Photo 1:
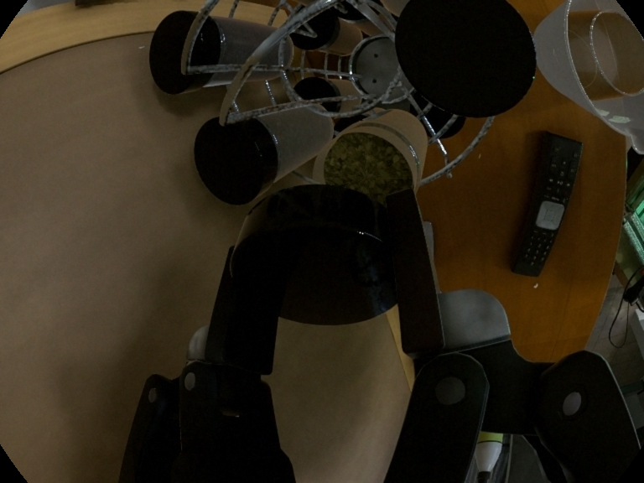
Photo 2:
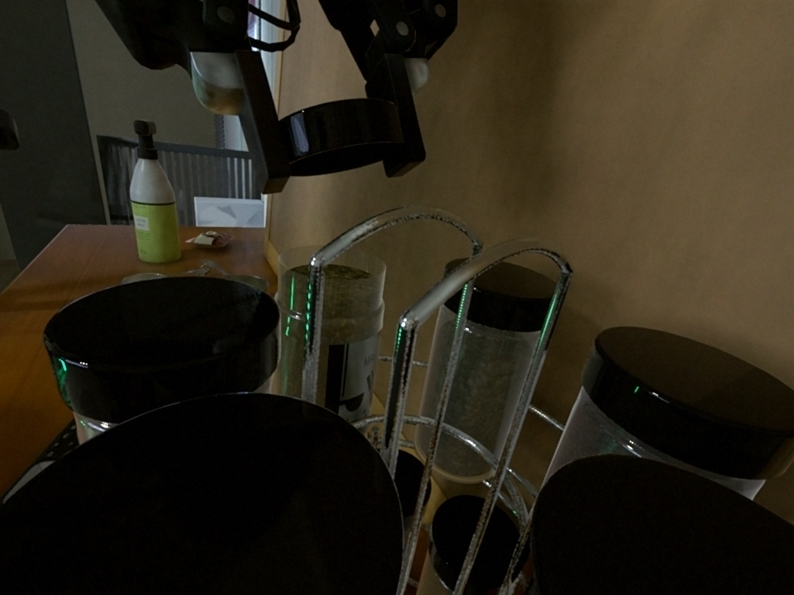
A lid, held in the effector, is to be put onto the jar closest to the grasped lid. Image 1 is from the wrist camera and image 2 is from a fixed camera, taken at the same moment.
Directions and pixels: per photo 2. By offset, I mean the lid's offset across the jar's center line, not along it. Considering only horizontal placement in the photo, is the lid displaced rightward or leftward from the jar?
It's displaced rightward.
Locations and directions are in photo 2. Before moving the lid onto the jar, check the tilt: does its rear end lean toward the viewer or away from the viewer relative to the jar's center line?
away
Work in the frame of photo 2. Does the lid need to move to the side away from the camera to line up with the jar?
No
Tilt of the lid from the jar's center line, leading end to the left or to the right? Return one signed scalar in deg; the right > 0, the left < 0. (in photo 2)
18.0
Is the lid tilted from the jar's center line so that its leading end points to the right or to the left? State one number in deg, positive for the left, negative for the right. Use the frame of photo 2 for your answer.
-18.0
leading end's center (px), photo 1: [321, 250]
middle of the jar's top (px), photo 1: [366, 177]
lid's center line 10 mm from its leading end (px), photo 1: [318, 280]
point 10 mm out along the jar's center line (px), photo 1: [359, 186]
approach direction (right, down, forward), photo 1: [0.40, -0.53, 0.75]
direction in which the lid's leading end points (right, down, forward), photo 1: [0.07, -0.74, 0.67]
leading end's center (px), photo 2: [343, 161]
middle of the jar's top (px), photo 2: [332, 279]
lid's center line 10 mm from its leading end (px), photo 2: [336, 131]
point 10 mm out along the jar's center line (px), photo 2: [334, 254]
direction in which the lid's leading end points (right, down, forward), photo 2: [0.21, 0.96, 0.20]
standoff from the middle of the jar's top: 42.6 mm
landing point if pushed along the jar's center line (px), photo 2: [335, 274]
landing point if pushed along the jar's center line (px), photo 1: [363, 192]
